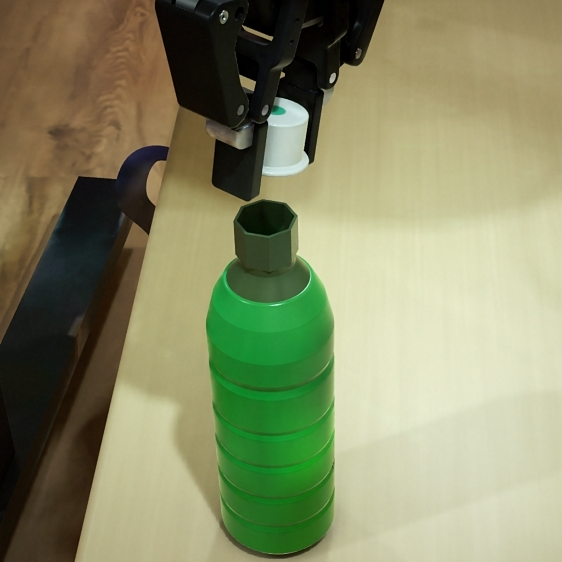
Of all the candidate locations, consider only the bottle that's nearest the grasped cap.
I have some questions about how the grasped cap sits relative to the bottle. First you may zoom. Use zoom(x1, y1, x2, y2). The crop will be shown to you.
zoom(180, 150, 380, 350)
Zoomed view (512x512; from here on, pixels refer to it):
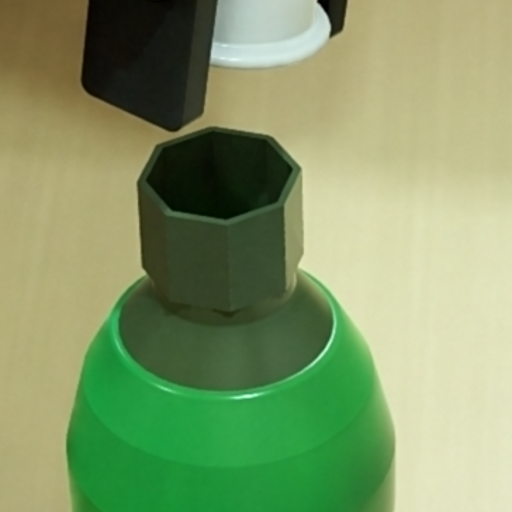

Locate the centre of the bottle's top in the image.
(219, 174)

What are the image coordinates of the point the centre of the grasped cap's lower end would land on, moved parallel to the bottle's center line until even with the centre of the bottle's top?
(229, 179)

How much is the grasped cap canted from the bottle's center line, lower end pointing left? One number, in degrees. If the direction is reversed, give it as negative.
9

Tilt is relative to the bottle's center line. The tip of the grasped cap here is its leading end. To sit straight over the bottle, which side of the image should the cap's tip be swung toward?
Right

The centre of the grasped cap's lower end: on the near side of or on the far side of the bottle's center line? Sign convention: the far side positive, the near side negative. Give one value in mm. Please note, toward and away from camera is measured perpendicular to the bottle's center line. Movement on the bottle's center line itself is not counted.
-1.5

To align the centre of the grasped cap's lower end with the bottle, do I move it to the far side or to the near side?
far side

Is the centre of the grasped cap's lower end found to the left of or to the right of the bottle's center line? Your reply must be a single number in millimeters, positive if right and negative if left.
1.9

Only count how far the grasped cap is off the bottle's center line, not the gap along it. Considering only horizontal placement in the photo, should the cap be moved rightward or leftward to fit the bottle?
It should be moved leftward.

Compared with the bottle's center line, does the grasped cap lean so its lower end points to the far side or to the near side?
near side
